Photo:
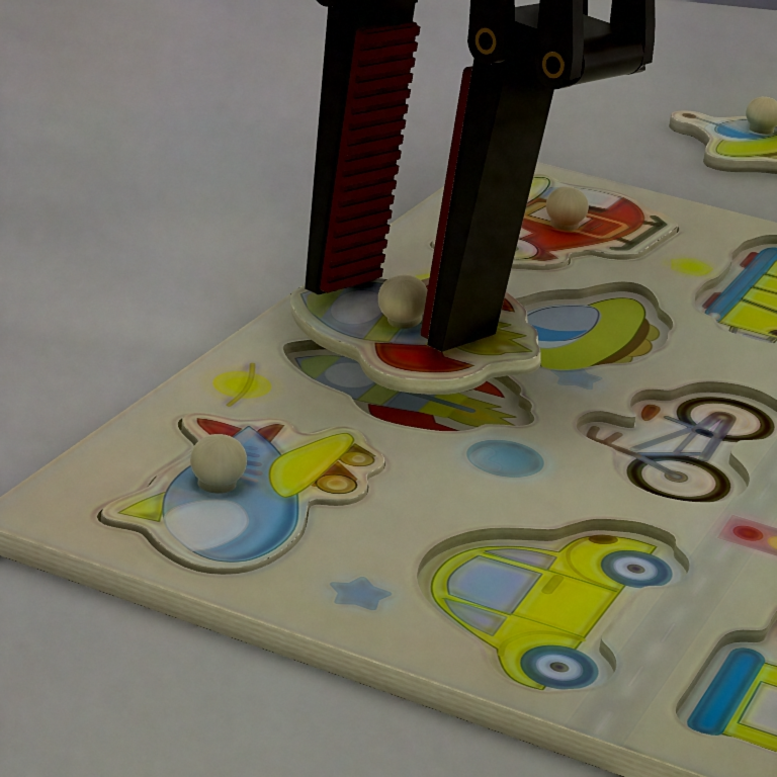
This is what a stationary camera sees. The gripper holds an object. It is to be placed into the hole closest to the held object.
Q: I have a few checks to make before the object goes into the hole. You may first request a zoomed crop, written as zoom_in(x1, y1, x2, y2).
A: zoom_in(170, 60, 650, 540)
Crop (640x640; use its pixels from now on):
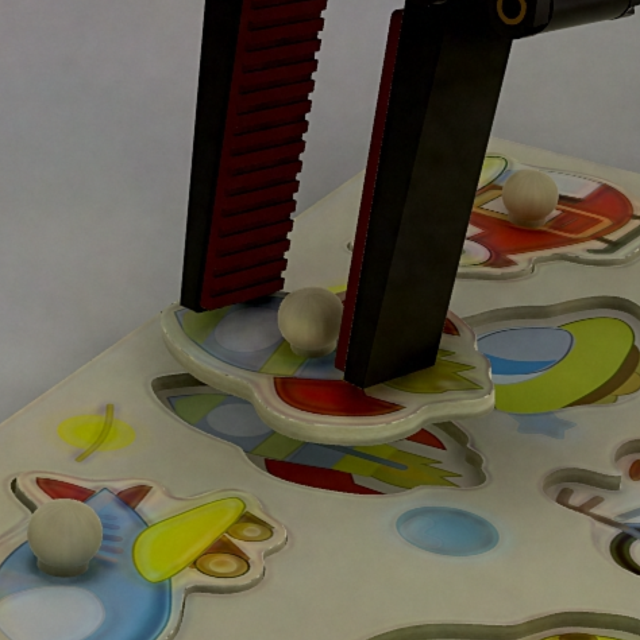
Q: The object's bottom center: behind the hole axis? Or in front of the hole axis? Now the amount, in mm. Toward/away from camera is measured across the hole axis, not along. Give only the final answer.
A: 0 mm
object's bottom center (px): [330, 366]
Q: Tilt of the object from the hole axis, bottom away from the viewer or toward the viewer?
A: away
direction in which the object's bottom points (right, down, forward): [0.06, 0.79, 0.60]
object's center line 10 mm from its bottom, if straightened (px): [335, 319]
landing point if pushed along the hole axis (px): [323, 429]
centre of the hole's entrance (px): [321, 428]
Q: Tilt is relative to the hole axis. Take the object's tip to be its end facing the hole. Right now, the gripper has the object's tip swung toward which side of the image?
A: Right
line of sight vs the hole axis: 64°
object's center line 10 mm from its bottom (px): [327, 324]
